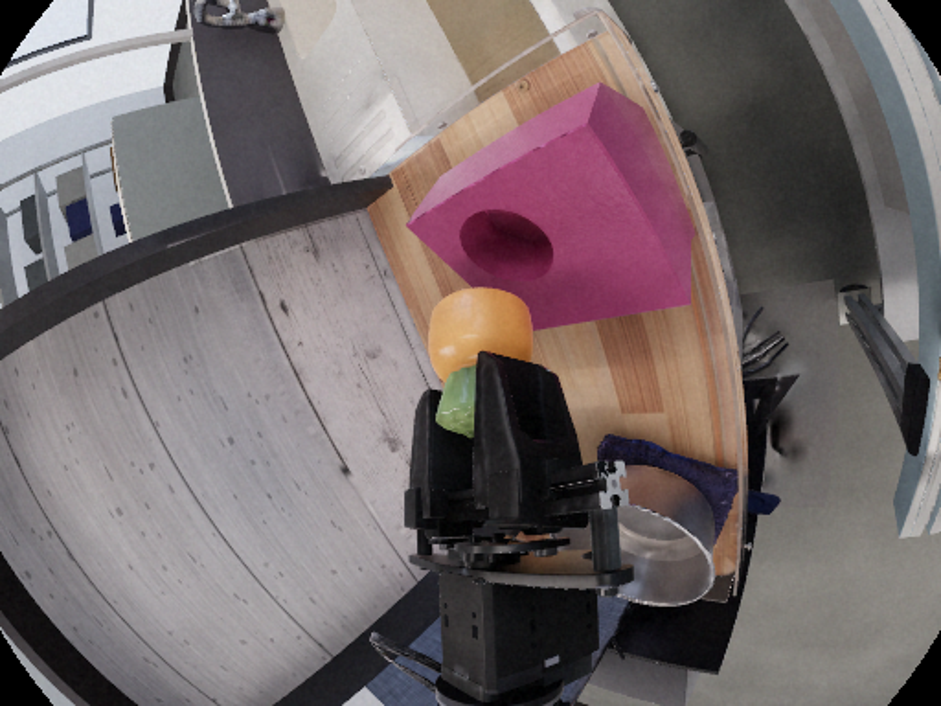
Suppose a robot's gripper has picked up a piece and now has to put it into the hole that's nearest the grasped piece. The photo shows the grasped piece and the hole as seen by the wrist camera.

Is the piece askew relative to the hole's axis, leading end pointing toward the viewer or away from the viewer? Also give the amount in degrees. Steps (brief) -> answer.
Leading end at (480, 316)
10 mm back along its center line: (480, 339)
If it were straight, that would be at (470, 338)
The difference has a component of 1.1 px toward the viewer
At about 1.26 px/mm, that's 1.1 / 1.26 = 0.9 mm
Its back end leans asin(0.9 / 10) = 5° that way, so its leading end points away from the viewer
Final answer: 5 deg away
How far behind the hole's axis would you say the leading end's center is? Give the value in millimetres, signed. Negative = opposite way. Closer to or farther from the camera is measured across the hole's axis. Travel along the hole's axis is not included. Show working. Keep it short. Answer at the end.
Leading end at (480, 316), hole at (505, 248)
Gap along the axis ≈ 28.4 mm
Pushed straight in, it lands at (503, 263)
Its miss has a component of 14.5 px away from the viewer
Scale that way ≈ 1.58 px/mm
Offset = 14.5 / 1.58 = 9.2 mm
Final answer: 9.2
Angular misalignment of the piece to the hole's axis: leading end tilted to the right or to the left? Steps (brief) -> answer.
Leading end at (480, 316)
10 mm back along its center line: (480, 339)
If it were straight, that would be at (470, 338)
The difference has a component of 9.7 px to the right
At about 2.75 px/mm, that's 9.7 / 2.75 = 3.5 mm
Its back end leans asin(3.5 / 10) = 20° that way, so its leading end points to the left
Final answer: left
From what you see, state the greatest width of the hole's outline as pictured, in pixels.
98
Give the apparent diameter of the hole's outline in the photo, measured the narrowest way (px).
65
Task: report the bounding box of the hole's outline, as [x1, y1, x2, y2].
[459, 209, 553, 281]
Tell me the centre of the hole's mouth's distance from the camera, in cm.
15.2 cm
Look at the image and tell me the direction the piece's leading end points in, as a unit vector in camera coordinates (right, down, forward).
[-0.01, -0.89, 0.46]
